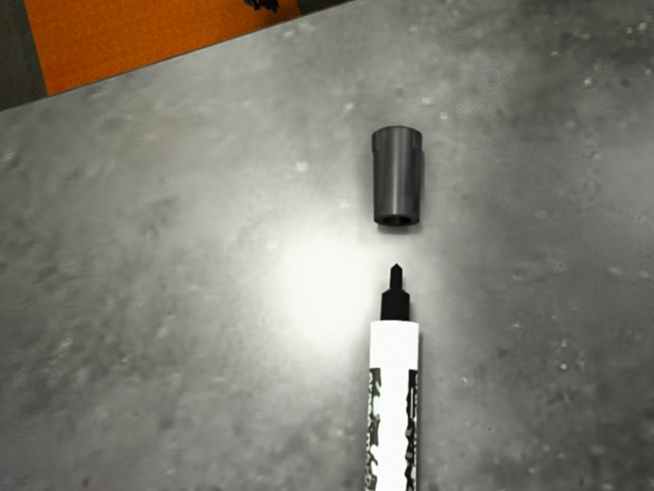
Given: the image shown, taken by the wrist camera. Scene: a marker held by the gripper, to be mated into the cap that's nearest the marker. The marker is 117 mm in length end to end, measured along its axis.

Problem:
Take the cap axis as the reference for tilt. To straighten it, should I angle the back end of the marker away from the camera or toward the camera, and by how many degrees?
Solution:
Away from the camera, 3 degrees
